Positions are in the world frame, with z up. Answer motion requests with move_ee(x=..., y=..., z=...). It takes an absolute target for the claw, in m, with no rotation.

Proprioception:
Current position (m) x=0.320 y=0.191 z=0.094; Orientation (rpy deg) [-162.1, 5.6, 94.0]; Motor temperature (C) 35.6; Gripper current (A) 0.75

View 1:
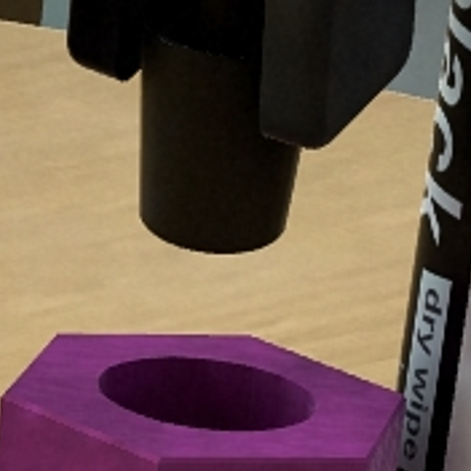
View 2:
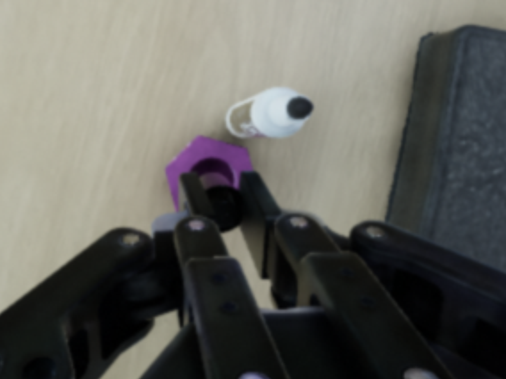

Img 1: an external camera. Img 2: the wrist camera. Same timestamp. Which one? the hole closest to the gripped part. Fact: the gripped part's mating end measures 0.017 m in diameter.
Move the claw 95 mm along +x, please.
move_ee(x=0.415, y=0.191, z=0.094)
